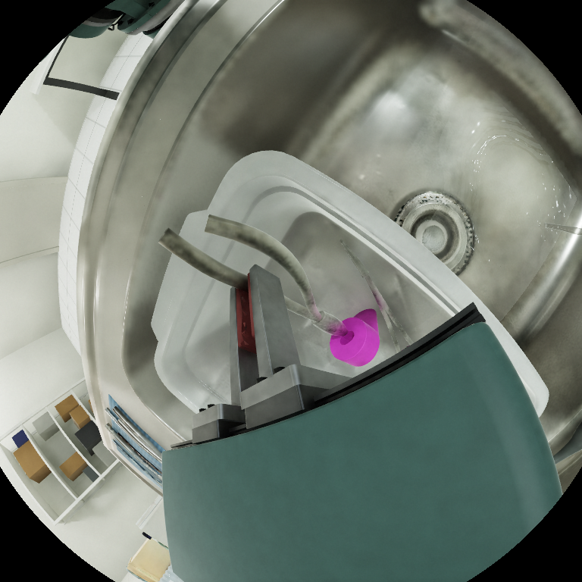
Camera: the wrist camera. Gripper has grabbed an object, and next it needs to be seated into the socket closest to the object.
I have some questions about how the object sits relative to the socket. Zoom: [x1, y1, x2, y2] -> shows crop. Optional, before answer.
[280, 280, 380, 380]
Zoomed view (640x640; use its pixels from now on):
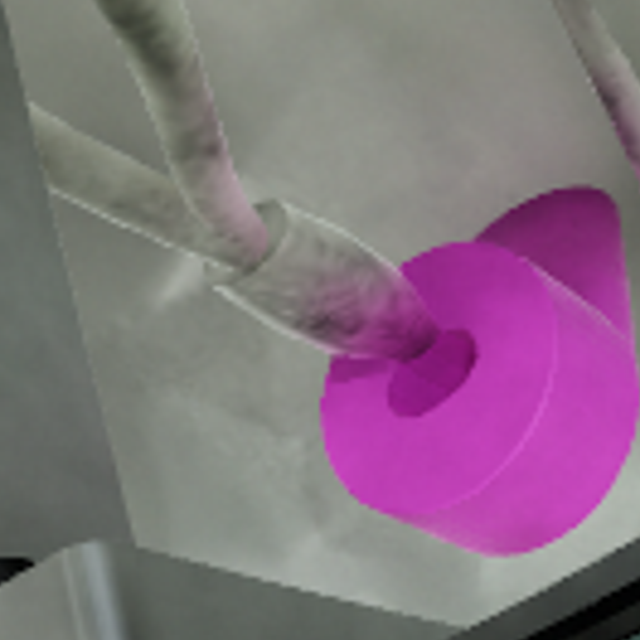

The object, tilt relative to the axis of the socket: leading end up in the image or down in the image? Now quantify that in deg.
up, 0.8 degrees

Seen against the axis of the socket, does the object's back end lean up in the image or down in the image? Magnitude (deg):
down, 0.8 degrees

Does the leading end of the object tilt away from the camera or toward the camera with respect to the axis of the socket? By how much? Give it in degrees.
away, 6.4 degrees

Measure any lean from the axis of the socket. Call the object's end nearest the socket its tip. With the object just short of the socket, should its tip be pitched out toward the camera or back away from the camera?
Out toward the camera

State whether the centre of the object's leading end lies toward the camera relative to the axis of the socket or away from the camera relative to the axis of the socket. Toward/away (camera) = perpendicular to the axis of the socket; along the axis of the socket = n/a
away
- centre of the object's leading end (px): x=416, y=340
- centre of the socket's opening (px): x=431, y=373
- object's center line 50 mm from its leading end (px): x=149, y=189
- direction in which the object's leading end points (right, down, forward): [0.69, 0.42, 0.58]
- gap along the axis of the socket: 1.1 mm
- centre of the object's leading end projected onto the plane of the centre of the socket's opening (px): x=421, y=343
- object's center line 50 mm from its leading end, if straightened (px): x=124, y=167
